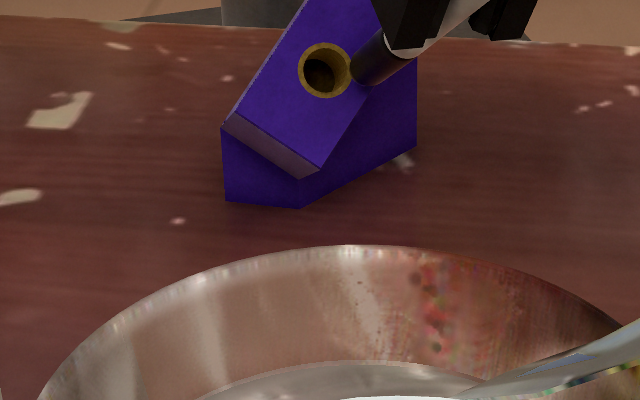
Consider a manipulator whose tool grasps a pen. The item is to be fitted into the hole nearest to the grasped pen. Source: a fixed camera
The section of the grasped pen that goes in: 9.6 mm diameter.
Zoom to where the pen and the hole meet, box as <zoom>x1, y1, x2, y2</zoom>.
<zoom>270, 0, 470, 200</zoom>
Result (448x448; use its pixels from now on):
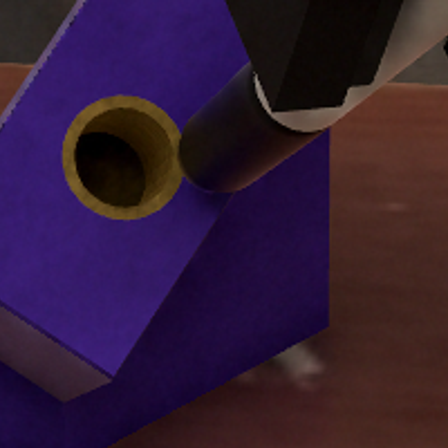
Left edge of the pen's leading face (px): [173, 157]

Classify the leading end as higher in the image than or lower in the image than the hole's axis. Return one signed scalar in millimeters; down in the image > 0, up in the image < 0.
0

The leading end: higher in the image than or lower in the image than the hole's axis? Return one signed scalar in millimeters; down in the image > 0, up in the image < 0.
0

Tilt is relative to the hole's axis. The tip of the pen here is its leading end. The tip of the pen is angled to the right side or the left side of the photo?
It is angled to the left side.

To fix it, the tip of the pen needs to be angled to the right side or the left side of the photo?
It needs to be angled to the right side.
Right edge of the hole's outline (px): [173, 158]
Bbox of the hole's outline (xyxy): [74, 107, 173, 207]
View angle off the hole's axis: 12°

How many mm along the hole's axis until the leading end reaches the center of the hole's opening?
Can't tell exactly when looking along the axis: roughly 0 to 14 mm. A side view would settle it.
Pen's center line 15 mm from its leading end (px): [255, 121]
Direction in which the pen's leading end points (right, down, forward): [-0.28, 0.17, 0.95]

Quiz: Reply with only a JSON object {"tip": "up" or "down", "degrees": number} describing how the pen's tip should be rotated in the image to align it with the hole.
{"tip": "up", "degrees": 7}

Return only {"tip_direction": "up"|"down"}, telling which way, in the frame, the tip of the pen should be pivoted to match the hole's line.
{"tip_direction": "up"}
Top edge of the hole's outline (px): [123, 107]
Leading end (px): [209, 159]
